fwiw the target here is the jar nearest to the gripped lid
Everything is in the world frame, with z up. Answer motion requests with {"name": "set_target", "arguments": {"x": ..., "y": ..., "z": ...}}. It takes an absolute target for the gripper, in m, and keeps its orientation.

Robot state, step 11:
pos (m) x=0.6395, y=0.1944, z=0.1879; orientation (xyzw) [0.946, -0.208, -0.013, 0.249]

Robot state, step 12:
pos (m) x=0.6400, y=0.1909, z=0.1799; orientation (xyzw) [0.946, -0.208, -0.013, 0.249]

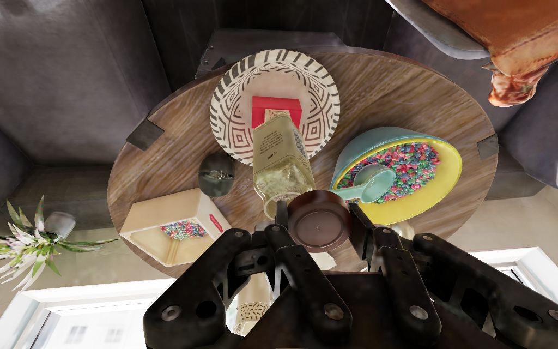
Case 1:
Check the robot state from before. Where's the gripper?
x=0.6400, y=0.1909, z=0.1799
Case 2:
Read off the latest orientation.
[0.946, -0.208, -0.013, 0.249]
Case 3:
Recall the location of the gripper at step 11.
x=0.6395, y=0.1944, z=0.1879
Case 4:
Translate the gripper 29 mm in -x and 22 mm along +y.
{"name": "set_target", "arguments": {"x": 0.6110, "y": 0.2129, "z": 0.1799}}
